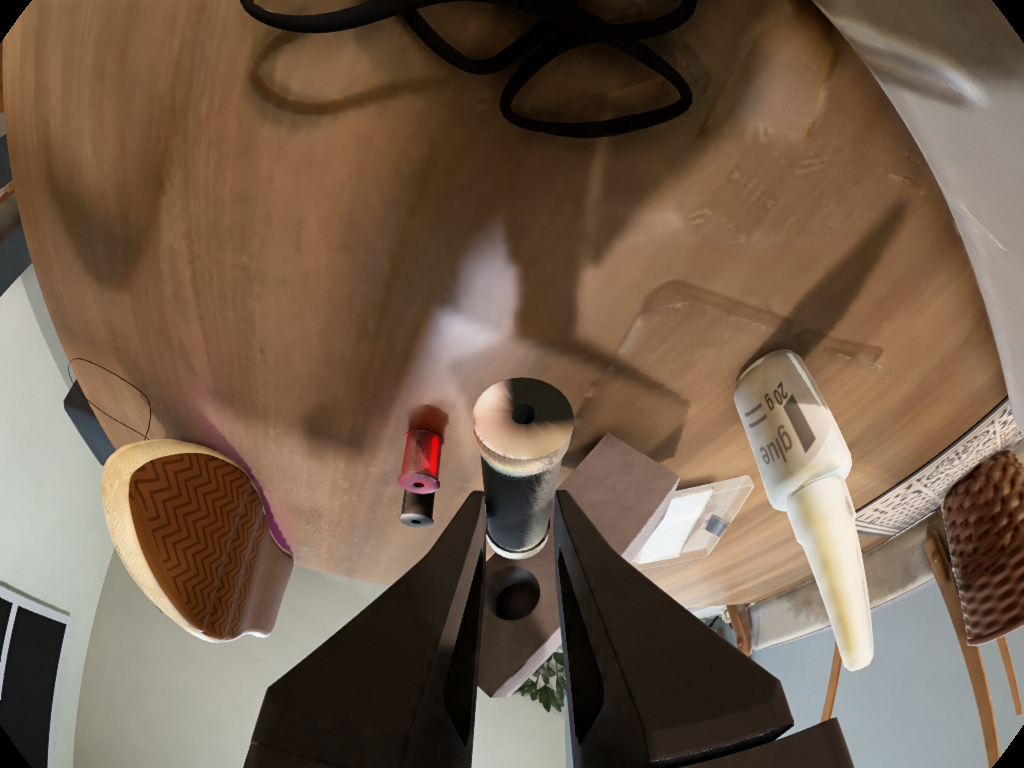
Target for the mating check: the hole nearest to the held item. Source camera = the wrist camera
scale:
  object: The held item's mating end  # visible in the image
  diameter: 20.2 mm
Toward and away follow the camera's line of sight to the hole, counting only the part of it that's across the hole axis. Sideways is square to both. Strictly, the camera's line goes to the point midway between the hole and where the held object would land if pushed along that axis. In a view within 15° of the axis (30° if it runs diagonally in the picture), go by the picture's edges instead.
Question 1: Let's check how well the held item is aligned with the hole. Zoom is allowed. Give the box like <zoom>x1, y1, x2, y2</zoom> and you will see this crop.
<zoom>330, 410, 680, 760</zoom>
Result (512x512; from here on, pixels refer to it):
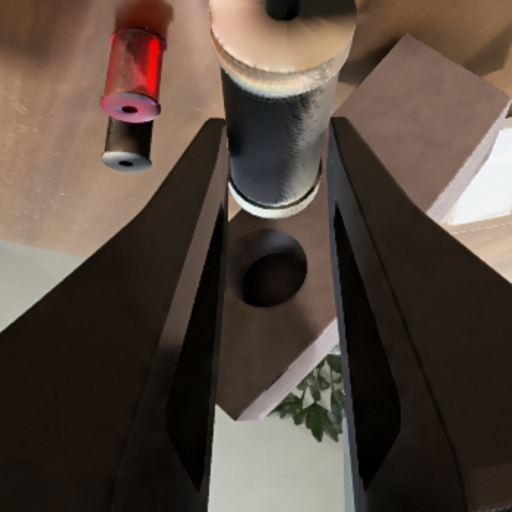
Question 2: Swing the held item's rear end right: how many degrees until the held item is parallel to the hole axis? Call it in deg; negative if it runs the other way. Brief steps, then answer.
Leading end at [273, 176]
50 mm back along its center line: [280, 53]
If it were straight, that would be at [230, 55]
The difference has a component of 45.5 px right
At about 6.56 px/mm, that's 45.5 / 6.56 = 6.9 mm
Its rear end leans asin(6.9 / 50) = 8° that way, so its leading end points left
Final answer: -8
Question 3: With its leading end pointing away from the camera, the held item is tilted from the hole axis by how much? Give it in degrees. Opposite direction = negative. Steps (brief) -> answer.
Leading end at [273, 176]
50 mm back along its center line: [280, 53]
If it were straight, that would be at [230, 55]
The difference has a component of 17.6 px towards the camera
At about 5.47 px/mm, that's 17.6 / 5.47 = 3.2 mm
Its rear end leans asin(3.2 / 50) = 4° that way, so its leading end points away from the camera
Final answer: 4
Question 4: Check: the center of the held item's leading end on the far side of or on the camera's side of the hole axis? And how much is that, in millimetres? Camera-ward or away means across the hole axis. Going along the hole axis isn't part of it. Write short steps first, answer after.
Leading end at [273, 176], hole at [265, 267]
Gap along the axis ≈ 28.9 mm
Pushed straight in, it lands at [288, 216]
Its miss has a component of 36.5 px away from the camera
Scale that way ≈ 3.63 px/mm
Offset = 36.5 / 3.63 = 10.1 mm
Final answer: 10.1 mm to the far side
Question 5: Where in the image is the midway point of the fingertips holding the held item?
[277, 142]
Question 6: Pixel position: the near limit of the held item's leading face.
[293, 216]
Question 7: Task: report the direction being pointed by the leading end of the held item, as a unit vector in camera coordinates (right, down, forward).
[-0.01, 0.66, 0.75]
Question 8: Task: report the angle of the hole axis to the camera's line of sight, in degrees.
16
